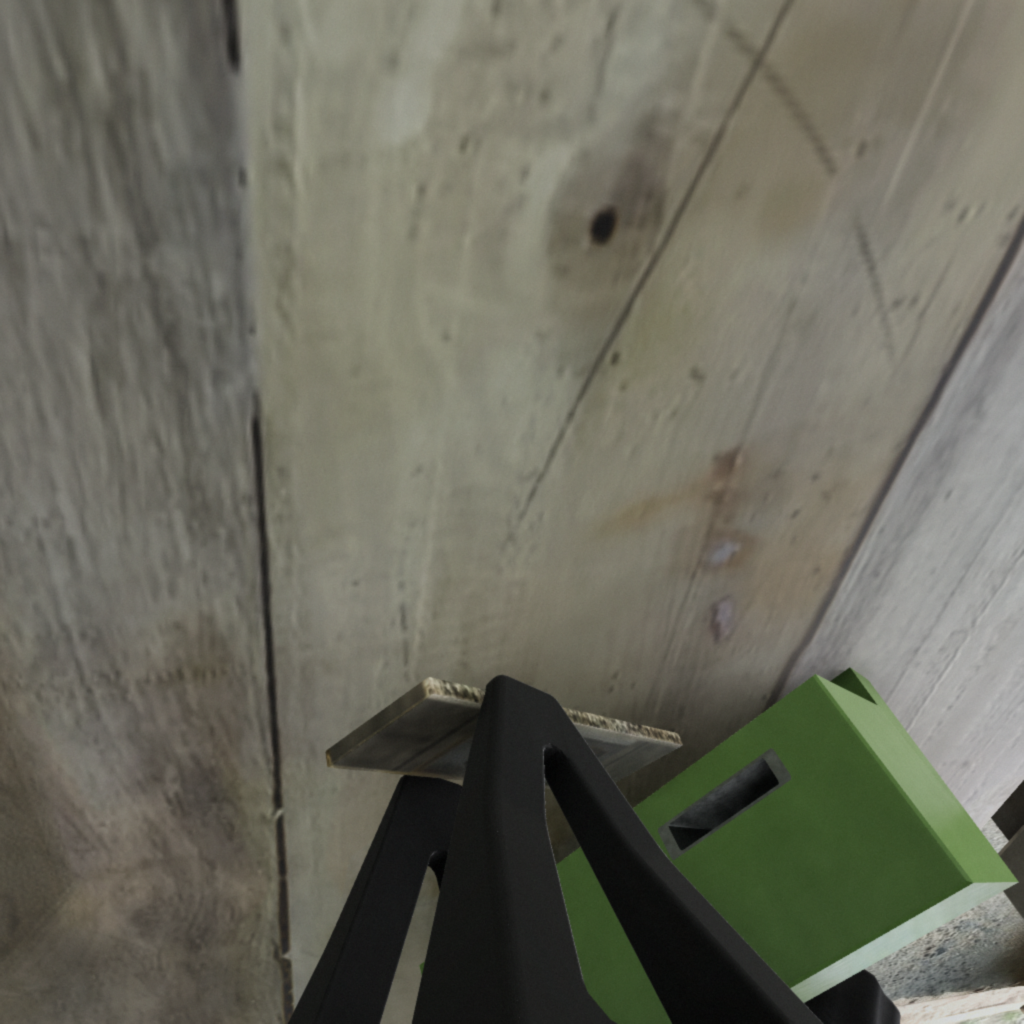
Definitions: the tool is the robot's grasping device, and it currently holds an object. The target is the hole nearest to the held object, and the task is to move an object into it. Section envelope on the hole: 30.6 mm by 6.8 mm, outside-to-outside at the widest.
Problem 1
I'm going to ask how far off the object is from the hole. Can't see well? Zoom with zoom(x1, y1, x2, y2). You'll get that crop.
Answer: zoom(150, 394, 780, 1024)
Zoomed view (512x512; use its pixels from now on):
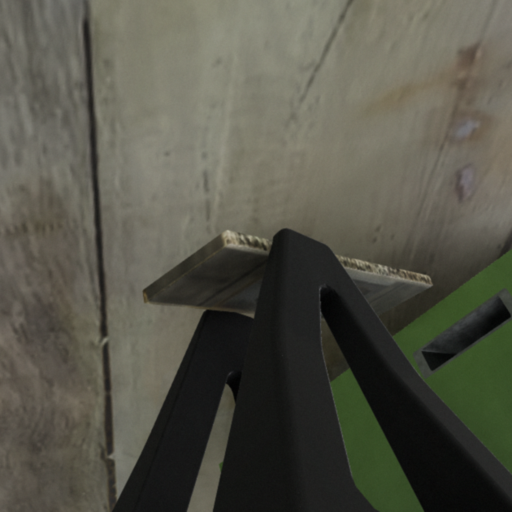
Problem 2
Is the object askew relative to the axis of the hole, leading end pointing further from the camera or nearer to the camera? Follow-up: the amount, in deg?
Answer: further, 1°
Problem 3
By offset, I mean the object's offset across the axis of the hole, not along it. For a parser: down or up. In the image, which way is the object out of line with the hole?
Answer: up
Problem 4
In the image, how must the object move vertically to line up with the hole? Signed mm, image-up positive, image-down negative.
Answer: -6.0 mm
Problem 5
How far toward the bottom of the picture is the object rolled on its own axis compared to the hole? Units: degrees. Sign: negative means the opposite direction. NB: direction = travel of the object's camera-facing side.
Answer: 7
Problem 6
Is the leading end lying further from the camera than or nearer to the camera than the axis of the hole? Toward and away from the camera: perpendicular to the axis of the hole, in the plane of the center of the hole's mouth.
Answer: further
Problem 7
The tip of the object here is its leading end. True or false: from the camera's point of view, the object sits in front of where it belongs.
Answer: False
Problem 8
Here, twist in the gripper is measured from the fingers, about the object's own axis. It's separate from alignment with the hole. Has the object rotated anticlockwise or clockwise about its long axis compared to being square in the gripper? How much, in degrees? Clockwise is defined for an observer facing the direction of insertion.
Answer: clockwise, 4°
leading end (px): [395, 300]
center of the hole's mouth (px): [464, 334]
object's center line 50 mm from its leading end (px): [285, 283]
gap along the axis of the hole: 16.0 mm
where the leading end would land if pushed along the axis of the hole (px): [422, 305]
